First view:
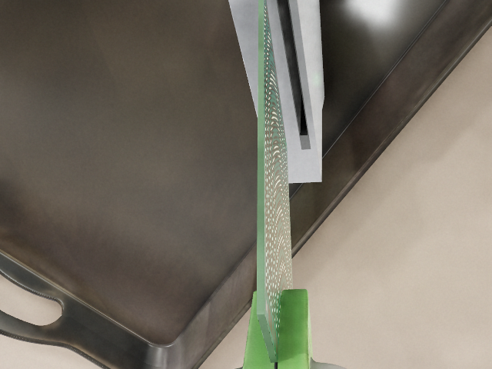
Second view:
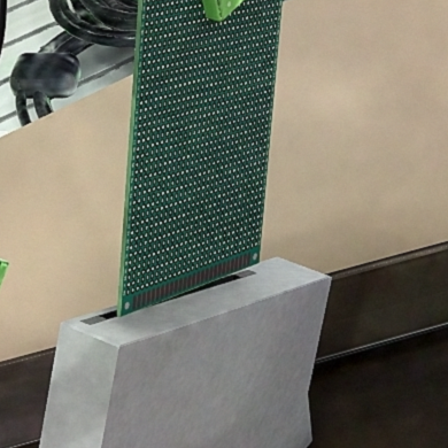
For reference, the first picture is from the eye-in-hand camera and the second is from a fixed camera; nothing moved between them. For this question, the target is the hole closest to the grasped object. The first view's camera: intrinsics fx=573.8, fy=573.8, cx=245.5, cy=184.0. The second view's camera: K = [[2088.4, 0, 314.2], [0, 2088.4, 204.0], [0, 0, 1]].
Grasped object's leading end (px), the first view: (274,74)
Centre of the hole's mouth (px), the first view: (293,65)
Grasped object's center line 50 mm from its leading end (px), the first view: (277,174)
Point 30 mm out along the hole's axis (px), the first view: (290,124)
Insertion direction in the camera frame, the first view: [0.08, -0.81, 0.58]
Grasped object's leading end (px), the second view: (191,288)
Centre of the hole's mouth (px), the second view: (173,295)
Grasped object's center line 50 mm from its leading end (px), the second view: (202,147)
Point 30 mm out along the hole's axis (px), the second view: (189,213)
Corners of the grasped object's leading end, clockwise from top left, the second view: (116,316), (255,262), (259,263), (120,317)
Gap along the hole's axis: 5.0 mm
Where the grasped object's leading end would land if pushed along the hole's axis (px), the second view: (188,302)
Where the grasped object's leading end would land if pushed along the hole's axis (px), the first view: (275,65)

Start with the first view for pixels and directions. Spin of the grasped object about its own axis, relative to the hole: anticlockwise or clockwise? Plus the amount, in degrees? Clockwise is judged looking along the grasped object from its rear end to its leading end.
Clockwise, 2 degrees

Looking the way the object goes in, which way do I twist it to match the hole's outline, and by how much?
Counterclockwise, 2°

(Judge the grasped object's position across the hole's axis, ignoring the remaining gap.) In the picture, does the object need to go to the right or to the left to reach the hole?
It needs to go to the right.

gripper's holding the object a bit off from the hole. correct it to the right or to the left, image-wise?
to the right

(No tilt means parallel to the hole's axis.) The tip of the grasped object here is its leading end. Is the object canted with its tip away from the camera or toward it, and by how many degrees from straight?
Tip away from the camera, 5°

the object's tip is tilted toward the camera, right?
no

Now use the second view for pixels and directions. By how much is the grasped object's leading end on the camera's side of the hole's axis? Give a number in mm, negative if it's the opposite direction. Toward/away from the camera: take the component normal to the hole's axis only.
4.1
